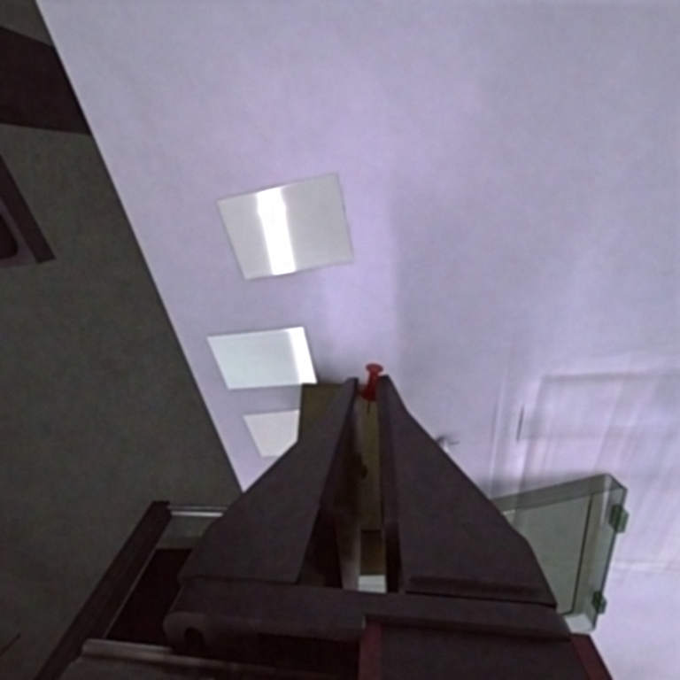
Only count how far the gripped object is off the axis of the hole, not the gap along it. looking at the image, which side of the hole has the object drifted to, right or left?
right

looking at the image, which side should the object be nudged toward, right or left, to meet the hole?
left

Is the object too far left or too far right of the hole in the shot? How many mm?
Right, 2.0 mm

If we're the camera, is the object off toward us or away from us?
away from us

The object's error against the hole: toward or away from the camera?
Away

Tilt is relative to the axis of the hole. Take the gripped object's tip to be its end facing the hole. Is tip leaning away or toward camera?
toward
